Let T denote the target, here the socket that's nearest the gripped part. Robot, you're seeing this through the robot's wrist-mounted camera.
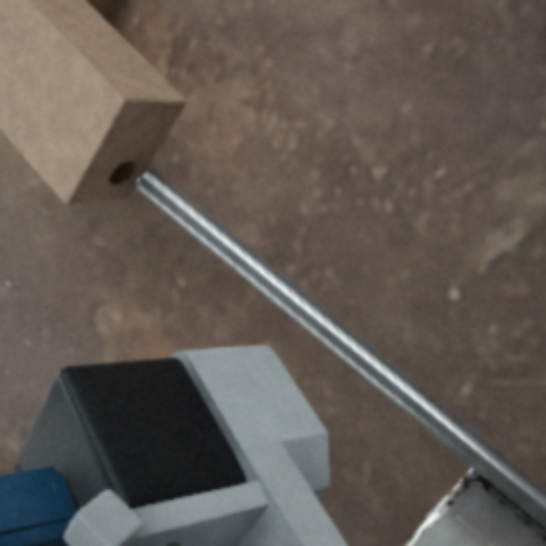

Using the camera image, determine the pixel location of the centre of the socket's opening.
(122, 173)
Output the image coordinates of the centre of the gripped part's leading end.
(142, 177)
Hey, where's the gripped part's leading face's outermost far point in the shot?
(146, 181)
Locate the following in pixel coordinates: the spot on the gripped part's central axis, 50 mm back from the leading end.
(278, 288)
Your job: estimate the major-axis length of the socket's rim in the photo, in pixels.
32 px
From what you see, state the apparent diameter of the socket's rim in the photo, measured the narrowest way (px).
16 px
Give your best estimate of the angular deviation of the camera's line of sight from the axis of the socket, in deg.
60.9 degrees
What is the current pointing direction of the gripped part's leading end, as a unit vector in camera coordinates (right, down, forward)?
[-0.75, -0.61, 0.24]
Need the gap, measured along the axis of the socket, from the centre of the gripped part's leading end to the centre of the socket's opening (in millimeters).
3.1 mm
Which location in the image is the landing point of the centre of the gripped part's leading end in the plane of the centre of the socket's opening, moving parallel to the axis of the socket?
(136, 169)
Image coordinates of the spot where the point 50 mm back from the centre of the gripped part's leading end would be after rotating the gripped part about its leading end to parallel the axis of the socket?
(260, 303)
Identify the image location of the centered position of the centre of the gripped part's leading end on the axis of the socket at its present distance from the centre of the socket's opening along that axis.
(129, 180)
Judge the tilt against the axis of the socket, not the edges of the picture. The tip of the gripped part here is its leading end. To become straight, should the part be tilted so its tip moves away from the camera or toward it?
It should be tilted so its tip moves away from the camera.
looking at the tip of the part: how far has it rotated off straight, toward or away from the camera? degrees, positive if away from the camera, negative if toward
-3.6°
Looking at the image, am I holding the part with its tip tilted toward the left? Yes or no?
Yes
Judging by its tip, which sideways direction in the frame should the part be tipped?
Right
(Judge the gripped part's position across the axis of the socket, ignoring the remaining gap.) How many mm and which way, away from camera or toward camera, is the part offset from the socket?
3.9 mm away from the camera.
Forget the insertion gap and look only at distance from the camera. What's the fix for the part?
Move it toward the camera.
